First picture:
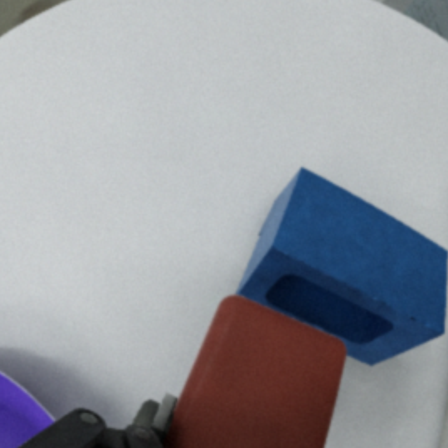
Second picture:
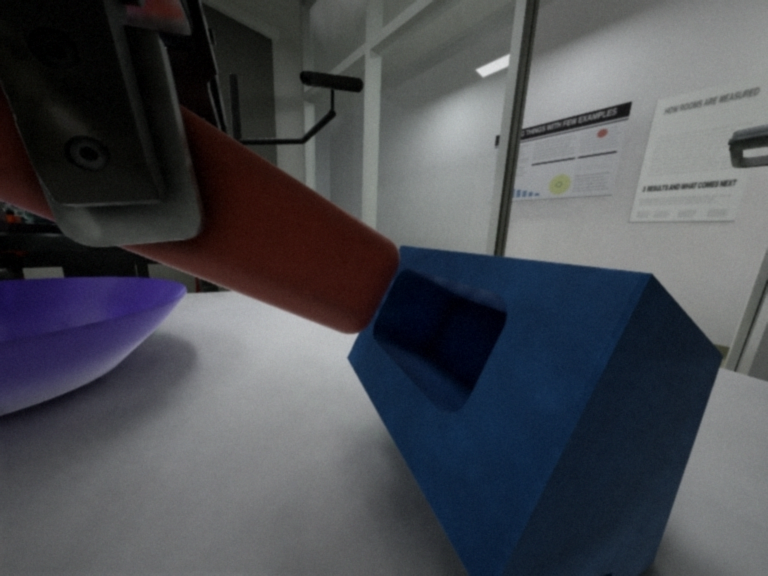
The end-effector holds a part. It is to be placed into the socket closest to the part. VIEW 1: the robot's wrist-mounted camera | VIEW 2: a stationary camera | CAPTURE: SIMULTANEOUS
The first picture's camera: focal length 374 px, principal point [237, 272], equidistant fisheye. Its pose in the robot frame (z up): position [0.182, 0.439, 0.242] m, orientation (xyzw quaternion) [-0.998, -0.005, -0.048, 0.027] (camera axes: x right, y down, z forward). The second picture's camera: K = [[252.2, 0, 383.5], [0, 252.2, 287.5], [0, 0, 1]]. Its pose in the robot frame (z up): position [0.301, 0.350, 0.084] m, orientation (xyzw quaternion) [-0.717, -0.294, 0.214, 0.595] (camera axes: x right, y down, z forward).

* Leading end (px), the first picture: [280, 325]
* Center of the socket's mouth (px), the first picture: [328, 312]
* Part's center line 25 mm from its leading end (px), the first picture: [266, 371]
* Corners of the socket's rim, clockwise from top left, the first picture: [286, 269], [399, 326], [360, 346], [260, 299]
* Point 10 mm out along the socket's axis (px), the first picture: [324, 329]
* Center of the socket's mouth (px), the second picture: [419, 321]
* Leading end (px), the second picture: [359, 283]
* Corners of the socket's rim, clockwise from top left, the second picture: [401, 266], [517, 298], [454, 427], [369, 333]
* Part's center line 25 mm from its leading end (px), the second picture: [306, 256]
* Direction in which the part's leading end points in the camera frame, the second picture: [0.79, 0.42, 0.44]
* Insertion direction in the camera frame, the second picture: [0.82, 0.38, 0.44]
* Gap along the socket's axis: 20 mm
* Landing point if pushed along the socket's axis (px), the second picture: [396, 300]
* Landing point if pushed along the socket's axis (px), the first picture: [292, 292]
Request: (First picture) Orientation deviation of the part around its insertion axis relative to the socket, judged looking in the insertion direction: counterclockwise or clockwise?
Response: counterclockwise
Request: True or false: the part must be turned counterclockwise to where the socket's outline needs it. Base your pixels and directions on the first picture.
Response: False
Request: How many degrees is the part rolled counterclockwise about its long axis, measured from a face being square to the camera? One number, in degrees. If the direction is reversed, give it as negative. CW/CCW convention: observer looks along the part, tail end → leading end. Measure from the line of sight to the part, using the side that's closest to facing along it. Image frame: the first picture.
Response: -13
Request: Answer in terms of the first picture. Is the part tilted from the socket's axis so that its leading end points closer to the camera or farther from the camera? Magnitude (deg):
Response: 2° farther
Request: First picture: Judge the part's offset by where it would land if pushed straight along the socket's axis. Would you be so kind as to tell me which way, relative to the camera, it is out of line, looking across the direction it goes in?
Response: Toward the camera
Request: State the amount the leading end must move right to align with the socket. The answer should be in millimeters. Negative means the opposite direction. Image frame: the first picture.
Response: 22
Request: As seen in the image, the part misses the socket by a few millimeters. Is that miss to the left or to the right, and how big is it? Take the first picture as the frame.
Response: To the left, 22 mm
